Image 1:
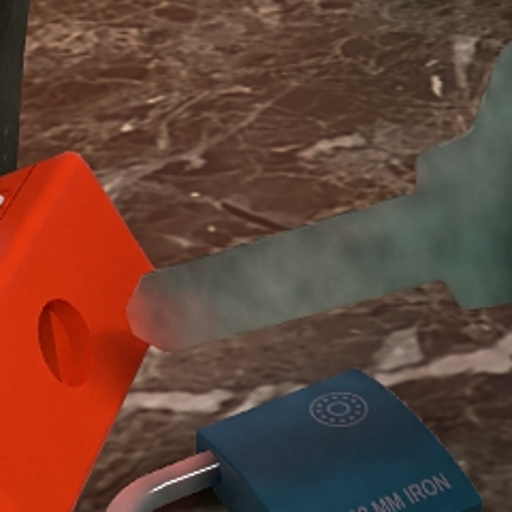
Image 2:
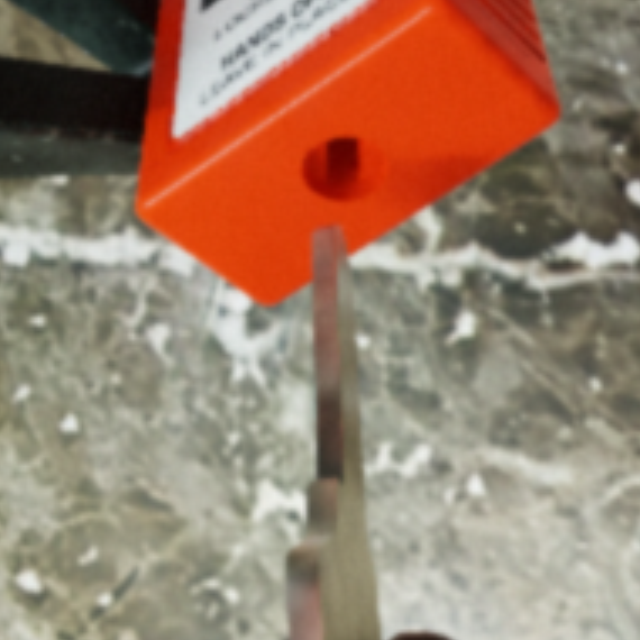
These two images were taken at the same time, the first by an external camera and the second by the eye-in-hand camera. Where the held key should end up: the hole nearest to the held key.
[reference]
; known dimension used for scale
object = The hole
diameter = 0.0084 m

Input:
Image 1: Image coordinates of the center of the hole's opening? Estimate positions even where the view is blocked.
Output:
[66, 342]

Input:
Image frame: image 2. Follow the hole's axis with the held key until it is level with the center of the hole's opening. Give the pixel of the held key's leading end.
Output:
[328, 169]

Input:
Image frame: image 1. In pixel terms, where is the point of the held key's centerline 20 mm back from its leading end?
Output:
[333, 261]

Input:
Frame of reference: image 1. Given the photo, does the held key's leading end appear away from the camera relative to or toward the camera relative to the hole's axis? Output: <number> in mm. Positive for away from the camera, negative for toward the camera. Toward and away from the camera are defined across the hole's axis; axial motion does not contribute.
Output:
-2

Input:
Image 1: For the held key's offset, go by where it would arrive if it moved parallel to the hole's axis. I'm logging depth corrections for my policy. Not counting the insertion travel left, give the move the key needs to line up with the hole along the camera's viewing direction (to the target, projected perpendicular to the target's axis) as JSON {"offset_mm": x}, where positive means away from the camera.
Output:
{"offset_mm": 2}

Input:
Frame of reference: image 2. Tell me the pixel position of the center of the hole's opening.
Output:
[345, 169]

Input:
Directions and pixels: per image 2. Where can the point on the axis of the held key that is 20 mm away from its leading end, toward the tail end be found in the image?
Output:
[338, 417]

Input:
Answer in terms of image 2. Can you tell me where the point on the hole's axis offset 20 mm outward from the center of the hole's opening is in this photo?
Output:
[355, 331]

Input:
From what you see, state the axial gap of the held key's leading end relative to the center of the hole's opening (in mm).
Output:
9

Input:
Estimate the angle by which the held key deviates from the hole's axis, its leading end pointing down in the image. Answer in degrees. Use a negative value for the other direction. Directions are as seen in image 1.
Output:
0

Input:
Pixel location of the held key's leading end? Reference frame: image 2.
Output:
[331, 234]

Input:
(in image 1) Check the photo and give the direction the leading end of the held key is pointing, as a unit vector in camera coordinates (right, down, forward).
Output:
[-0.80, 0.22, 0.56]

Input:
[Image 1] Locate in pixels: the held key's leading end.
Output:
[133, 319]

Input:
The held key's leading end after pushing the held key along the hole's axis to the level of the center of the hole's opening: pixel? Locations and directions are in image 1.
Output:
[55, 342]

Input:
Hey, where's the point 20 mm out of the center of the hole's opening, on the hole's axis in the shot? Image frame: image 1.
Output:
[252, 289]

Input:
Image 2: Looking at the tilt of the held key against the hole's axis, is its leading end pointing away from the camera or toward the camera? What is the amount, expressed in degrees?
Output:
0°
